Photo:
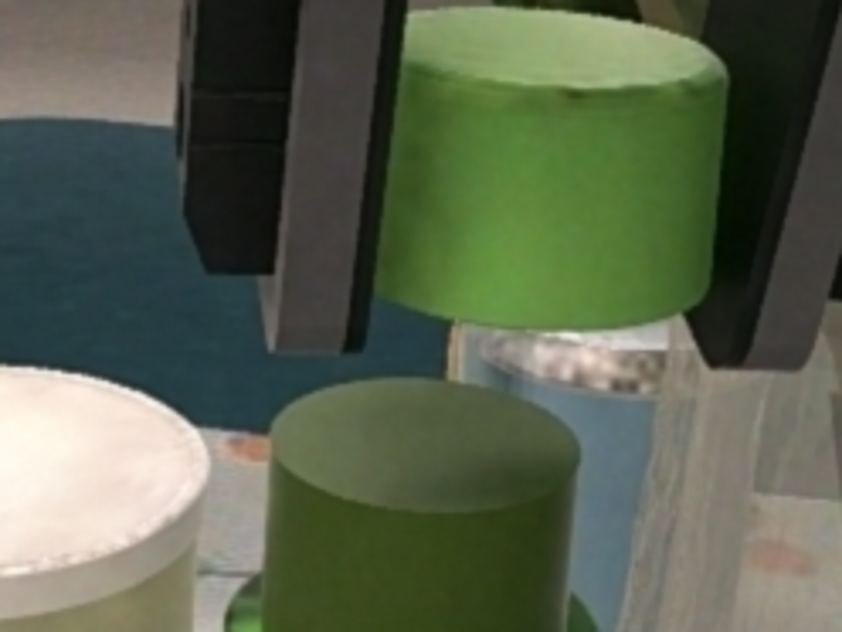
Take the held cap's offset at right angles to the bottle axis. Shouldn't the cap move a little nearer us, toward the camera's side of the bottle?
No
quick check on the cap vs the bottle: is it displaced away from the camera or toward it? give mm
toward the camera, 3.8 mm
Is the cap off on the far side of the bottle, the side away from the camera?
No
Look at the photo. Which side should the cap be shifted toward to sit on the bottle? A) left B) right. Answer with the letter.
A
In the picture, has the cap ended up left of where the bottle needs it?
No
